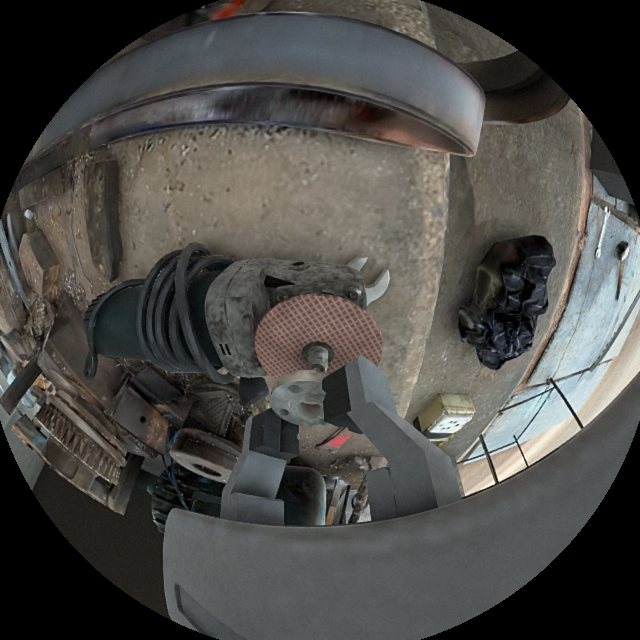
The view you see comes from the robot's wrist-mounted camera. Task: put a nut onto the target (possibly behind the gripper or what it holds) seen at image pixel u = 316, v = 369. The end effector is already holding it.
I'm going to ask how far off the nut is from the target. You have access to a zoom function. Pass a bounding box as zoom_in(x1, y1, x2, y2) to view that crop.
zoom_in(240, 290, 370, 420)
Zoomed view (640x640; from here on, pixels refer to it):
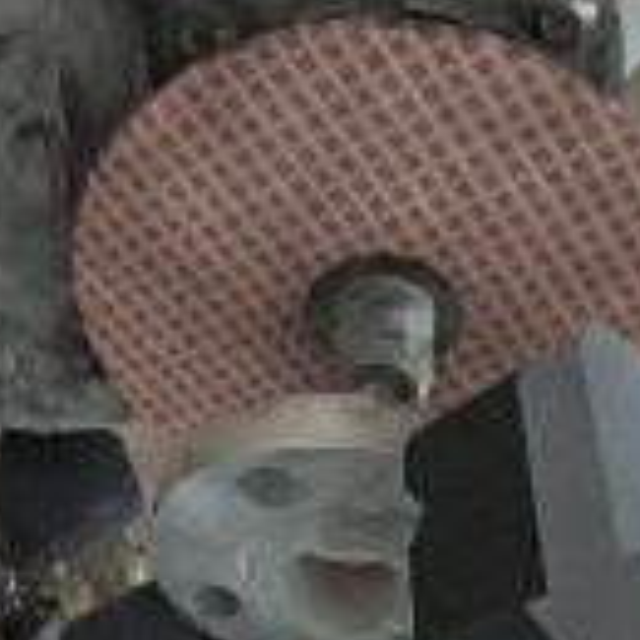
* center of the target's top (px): (377, 392)
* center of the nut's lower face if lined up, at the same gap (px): (364, 555)
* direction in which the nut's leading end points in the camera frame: [0.05, -0.55, 0.83]
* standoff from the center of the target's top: 18.8 mm
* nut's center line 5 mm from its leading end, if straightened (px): (343, 576)
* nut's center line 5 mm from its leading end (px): (343, 577)
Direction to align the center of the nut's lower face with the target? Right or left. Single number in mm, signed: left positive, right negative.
-1.5
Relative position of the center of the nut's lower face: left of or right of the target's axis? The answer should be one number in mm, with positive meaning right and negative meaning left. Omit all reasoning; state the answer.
-1.5
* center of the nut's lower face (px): (348, 525)
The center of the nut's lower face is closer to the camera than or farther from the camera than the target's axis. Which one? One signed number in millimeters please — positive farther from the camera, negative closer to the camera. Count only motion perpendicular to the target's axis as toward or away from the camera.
-3.8
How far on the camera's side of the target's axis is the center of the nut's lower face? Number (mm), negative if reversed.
3.8
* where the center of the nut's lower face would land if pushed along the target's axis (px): (364, 361)
